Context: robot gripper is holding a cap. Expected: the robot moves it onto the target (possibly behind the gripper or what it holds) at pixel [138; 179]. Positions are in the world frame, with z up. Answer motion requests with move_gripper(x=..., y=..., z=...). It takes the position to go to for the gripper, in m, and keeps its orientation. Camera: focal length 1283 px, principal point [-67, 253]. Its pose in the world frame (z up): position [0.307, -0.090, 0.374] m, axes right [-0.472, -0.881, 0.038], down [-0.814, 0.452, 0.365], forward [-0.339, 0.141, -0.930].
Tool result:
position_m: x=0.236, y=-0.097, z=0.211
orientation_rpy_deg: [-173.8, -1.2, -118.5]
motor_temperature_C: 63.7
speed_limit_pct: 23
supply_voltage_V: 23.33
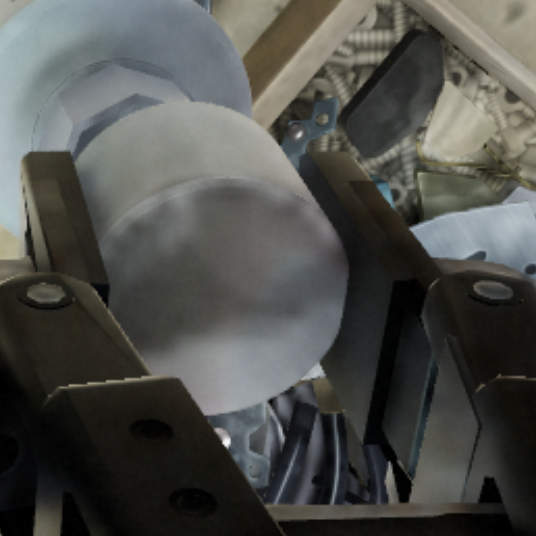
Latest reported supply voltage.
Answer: 23.33 V
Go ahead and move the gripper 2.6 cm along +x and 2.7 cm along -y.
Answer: move_gripper(x=0.262, y=-0.124, z=0.211)
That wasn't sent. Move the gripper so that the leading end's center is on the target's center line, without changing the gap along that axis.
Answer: move_gripper(x=0.234, y=-0.095, z=0.211)
